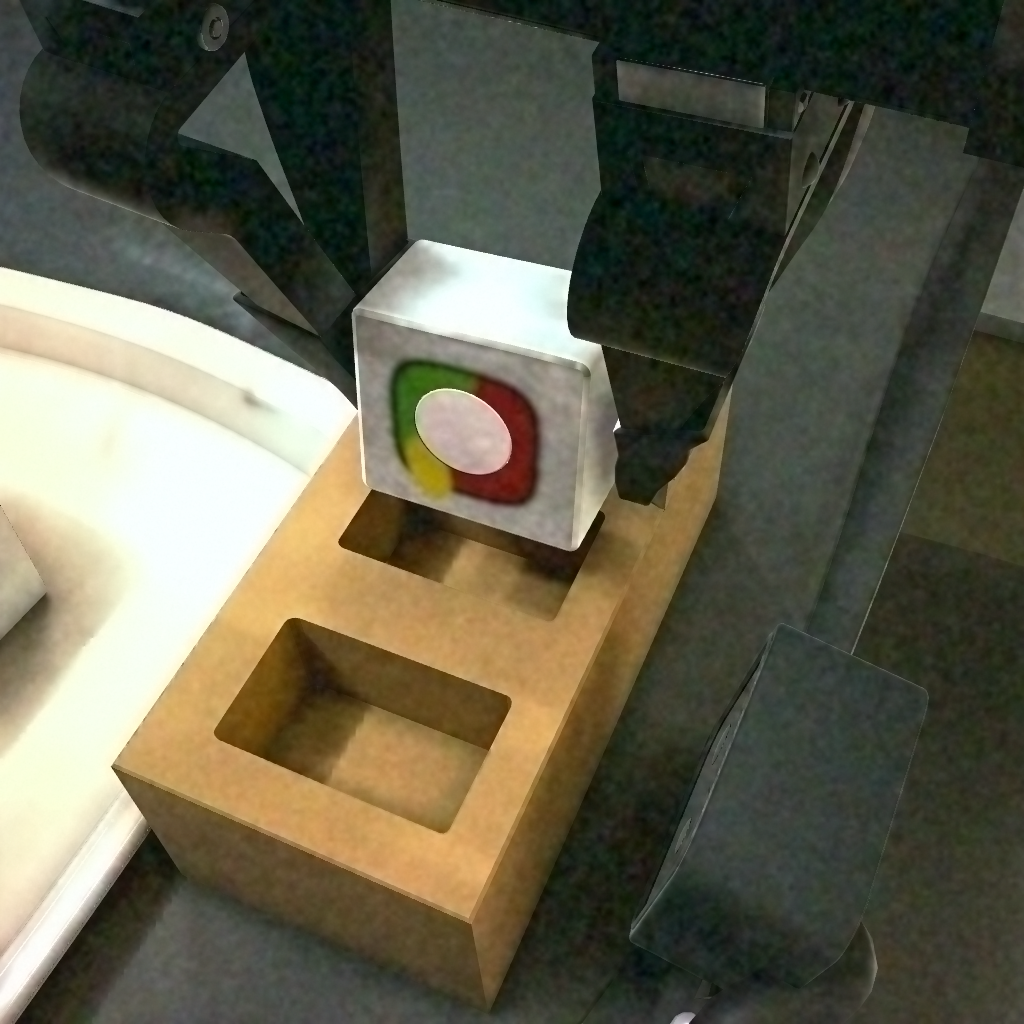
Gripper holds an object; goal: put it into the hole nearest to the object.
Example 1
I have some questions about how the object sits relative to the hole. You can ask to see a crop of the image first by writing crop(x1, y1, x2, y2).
crop(180, 70, 790, 680)
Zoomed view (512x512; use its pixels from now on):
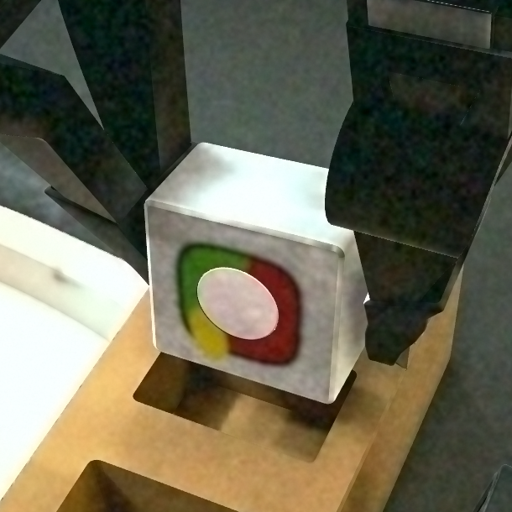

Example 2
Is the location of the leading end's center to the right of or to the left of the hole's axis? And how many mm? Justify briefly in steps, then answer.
Leading end at (262, 345), hole at (245, 385)
Gap along the axis ≈ 11.4 mm
Pushed straight in, it lands at (265, 380)
Its miss has a component of 20.8 px right
Scale that way ≈ 4.9 px/mm
Offset = 20.8 / 4.9 = 4.2 mm
So: 4.2 mm right

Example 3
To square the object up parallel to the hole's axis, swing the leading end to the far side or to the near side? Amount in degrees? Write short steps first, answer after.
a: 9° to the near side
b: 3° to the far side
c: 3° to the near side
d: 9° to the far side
If it were straight, the object would be seen about 39° from end-on
It's seen about 48° from end-on
Its top leans 48 - 39 = 9° to the far side, so its leading end points to the near side
So: d

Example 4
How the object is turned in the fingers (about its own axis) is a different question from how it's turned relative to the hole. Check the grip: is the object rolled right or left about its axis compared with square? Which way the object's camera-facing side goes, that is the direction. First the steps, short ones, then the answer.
Across its leading end, its midline runs from (176, 319) to (352, 372)
Square in the fingers, that would run from (179, 315) to (350, 376)
So it's rolled about 4° right
So: right

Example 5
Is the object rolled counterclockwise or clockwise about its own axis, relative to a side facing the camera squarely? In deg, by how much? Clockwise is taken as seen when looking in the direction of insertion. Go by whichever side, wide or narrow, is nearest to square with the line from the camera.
23° clockwise

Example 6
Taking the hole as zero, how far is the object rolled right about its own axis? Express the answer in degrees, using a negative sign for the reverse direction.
1

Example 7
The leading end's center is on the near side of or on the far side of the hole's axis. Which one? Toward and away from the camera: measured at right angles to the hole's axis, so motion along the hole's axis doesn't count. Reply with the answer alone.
far side

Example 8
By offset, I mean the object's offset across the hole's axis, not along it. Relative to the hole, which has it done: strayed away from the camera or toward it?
away

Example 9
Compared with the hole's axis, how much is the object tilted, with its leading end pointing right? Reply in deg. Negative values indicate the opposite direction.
-4
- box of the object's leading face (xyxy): [151, 289, 371, 408]
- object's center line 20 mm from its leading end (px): (263, 263)
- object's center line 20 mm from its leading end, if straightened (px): (256, 275)
